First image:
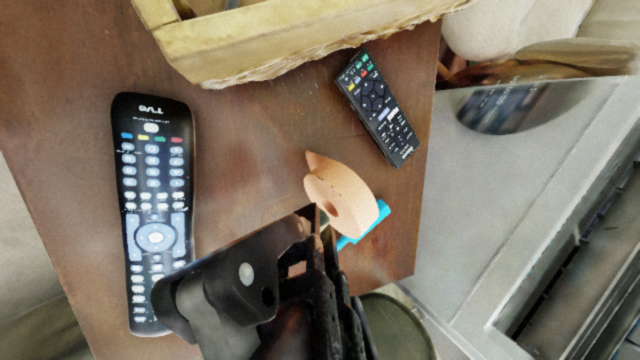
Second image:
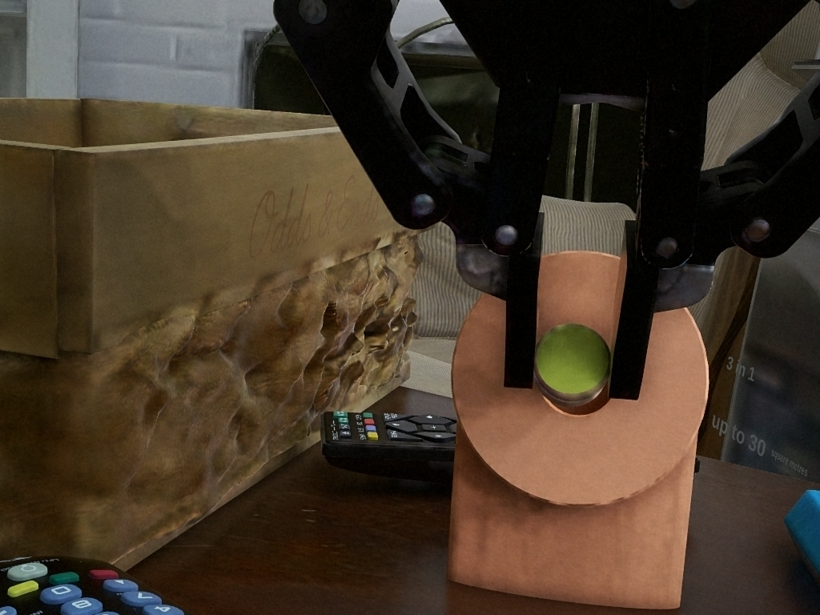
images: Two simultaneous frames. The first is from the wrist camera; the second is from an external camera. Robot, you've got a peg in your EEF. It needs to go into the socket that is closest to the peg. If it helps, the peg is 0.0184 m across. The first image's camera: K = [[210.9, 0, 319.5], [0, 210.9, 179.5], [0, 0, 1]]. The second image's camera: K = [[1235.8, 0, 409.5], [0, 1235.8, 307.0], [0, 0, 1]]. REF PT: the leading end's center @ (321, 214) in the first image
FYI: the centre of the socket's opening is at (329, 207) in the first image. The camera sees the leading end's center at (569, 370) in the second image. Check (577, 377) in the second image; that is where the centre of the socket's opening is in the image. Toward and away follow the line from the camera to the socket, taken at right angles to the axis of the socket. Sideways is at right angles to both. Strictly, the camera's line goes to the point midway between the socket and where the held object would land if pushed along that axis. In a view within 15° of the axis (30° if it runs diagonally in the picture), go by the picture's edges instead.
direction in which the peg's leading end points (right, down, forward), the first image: [0.64, -0.62, 0.45]
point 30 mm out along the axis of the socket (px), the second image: (574, 379)
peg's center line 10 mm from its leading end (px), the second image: (570, 365)
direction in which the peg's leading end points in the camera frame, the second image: [0.10, 0.16, 0.98]
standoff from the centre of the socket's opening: 10 mm
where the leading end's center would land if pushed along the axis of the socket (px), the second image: (571, 370)
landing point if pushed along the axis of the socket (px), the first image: (329, 206)
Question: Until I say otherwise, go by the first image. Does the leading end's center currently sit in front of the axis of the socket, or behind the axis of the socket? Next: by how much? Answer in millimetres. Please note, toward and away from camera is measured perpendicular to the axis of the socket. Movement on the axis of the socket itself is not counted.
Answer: 3 mm in front
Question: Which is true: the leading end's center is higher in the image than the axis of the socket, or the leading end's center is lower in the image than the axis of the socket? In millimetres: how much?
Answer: 1 mm higher
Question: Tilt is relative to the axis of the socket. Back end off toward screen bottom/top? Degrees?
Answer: Toward screen bottom, 6°
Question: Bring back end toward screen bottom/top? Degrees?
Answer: Toward screen top, 6°
